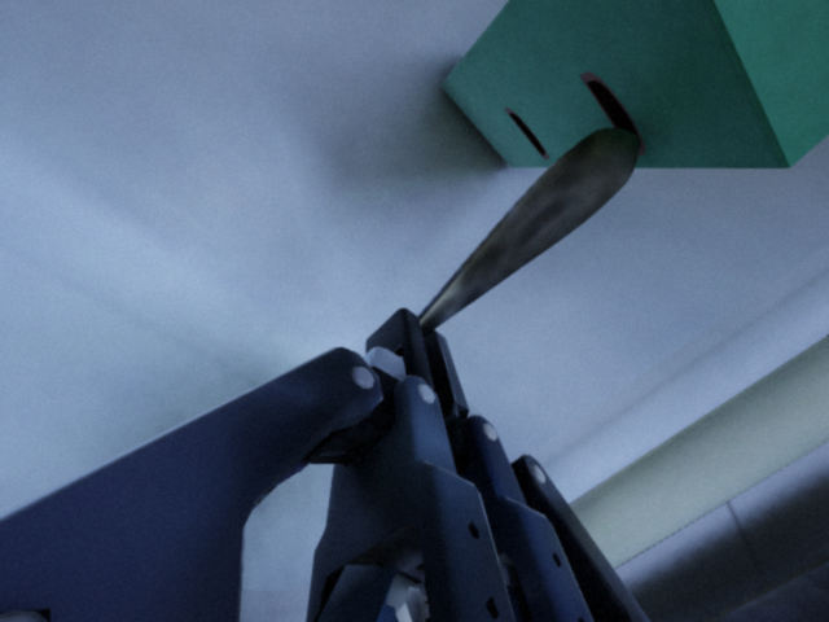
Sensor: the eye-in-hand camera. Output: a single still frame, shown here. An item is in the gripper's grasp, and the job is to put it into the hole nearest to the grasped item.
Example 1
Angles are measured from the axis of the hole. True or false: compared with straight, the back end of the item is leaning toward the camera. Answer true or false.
false
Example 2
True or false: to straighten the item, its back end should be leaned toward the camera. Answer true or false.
true
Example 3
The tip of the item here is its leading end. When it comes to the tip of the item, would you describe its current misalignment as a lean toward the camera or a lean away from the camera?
Toward
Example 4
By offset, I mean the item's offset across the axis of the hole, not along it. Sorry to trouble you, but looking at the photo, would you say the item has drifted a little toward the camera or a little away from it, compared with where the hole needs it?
toward
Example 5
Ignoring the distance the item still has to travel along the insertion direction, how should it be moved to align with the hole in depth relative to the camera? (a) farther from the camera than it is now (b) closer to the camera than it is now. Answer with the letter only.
a
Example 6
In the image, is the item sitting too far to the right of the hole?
Yes
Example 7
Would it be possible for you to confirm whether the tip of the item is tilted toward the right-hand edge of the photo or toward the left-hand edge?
It is tilted toward the right-hand edge.
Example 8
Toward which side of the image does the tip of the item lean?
Right
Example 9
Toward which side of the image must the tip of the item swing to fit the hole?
Left
